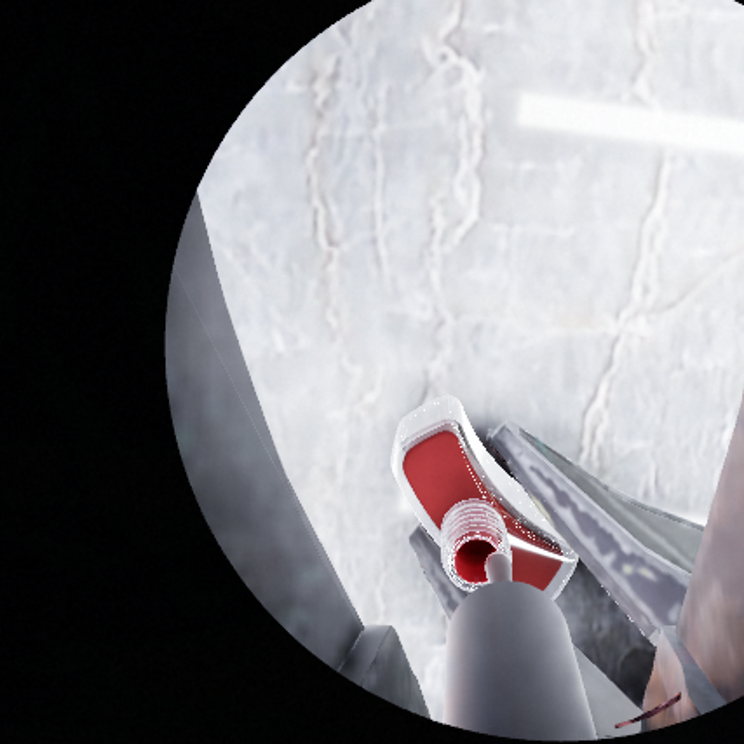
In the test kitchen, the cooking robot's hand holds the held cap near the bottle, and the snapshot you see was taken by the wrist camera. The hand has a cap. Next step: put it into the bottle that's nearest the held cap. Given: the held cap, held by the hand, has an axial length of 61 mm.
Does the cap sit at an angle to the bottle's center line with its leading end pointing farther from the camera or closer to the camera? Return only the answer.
Farther
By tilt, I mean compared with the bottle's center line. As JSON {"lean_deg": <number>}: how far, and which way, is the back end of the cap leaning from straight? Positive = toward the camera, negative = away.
{"lean_deg": 2}
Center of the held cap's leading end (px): (497, 562)
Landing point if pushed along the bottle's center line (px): (494, 531)
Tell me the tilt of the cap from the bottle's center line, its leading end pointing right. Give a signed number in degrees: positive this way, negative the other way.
0
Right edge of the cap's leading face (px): (510, 561)
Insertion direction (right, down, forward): [0.00, -0.05, 1.00]
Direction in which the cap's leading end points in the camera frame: [0.00, -0.02, 1.00]
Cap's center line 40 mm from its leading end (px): (513, 709)
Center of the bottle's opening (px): (476, 561)
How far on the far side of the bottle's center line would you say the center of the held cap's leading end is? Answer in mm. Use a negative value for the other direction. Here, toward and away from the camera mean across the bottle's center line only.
-4.9
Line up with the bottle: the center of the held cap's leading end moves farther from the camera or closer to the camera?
Farther
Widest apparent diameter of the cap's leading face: 26 px
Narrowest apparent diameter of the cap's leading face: 25 px
